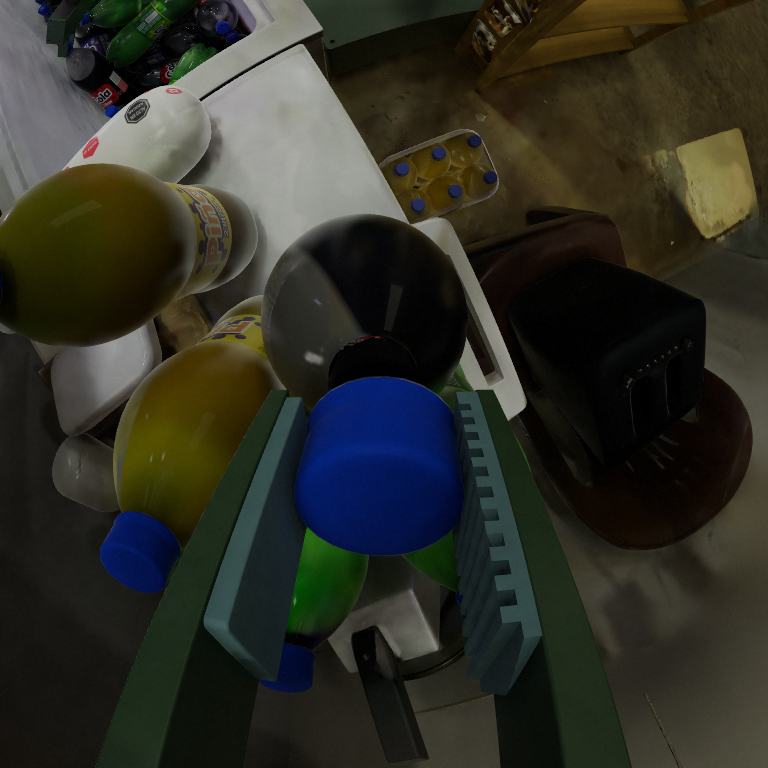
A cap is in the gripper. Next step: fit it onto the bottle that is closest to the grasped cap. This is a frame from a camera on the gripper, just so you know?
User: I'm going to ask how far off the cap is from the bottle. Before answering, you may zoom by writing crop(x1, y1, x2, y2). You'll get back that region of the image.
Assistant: crop(240, 310, 500, 570)
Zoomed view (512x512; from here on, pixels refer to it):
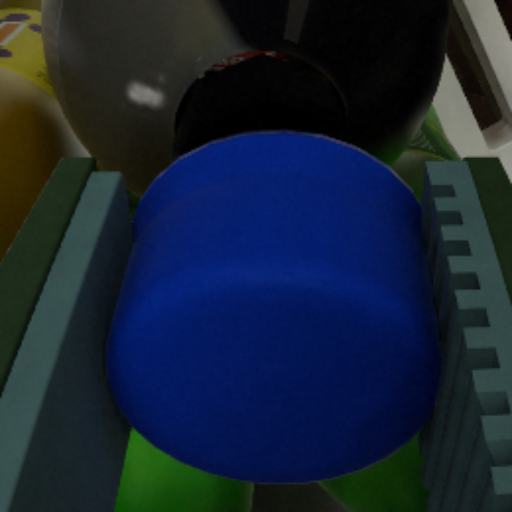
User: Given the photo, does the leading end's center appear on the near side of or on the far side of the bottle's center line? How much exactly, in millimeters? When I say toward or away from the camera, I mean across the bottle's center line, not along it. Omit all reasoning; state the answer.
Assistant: 0.0 mm
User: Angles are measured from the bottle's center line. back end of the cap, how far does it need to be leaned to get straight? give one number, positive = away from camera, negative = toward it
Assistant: -8°
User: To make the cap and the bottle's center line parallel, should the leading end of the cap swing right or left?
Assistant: Left
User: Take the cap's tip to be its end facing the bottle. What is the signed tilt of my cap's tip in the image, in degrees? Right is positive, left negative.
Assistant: 7°
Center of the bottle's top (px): (268, 182)
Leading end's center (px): (280, 261)
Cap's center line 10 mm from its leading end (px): (276, 330)
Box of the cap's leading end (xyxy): [129, 131, 432, 363]
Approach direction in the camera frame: [-0.08, -0.39, 0.92]
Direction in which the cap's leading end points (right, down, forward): [0.03, -0.52, 0.85]
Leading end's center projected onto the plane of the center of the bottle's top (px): (268, 181)
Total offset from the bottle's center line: 0.1 mm
